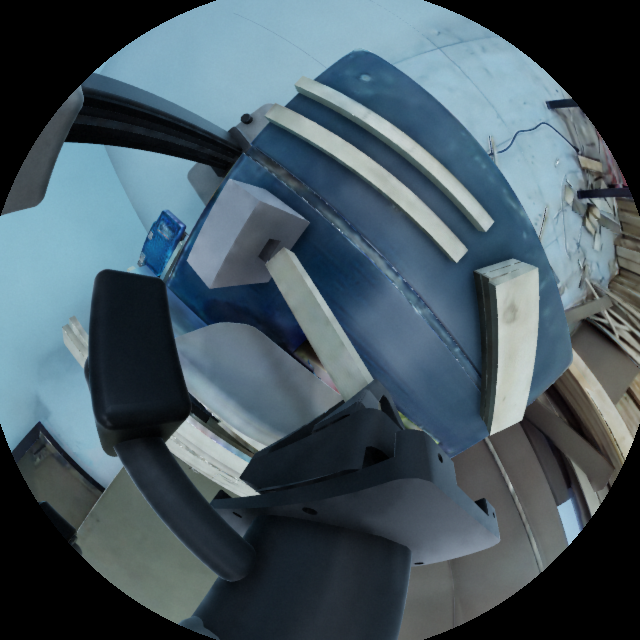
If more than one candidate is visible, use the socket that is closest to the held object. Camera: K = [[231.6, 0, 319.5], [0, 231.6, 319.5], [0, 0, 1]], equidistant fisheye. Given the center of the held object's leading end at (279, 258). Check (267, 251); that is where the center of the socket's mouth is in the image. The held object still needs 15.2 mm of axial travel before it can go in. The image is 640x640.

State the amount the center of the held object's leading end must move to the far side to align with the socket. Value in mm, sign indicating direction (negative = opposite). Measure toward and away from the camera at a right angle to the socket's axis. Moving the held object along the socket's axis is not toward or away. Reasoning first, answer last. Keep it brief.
Leading end at (279, 258), socket at (267, 251)
Gap along the axis ≈ 15.2 mm
Pushed straight in, it lands at (267, 247)
Its miss has a component of 2.6 px to the near side
Scale that way ≈ 0.57 px/mm
Offset = 2.6 / 0.57 = 4.6 mm
Answer: 4.6
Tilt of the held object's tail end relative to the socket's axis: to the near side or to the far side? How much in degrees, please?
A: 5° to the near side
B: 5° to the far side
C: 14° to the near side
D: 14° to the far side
C
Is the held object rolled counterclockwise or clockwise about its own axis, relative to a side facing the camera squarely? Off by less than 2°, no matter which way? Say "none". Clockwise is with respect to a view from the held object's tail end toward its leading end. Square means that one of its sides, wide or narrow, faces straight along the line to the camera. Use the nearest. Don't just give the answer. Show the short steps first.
Across its leading end, its midline runs from (270, 267) to (288, 249)
Square to the camera, that would run from (268, 265) to (290, 251)
So it's rolled about 21° counterclockwise
Answer: counterclockwise
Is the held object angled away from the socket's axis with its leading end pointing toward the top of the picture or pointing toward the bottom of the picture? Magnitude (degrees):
13° up
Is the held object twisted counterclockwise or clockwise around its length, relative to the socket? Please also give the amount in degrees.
7° clockwise
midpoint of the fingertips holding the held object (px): (368, 394)
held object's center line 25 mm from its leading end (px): (292, 280)
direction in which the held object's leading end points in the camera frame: [-0.49, -0.80, 0.35]
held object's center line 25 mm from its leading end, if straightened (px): (300, 277)
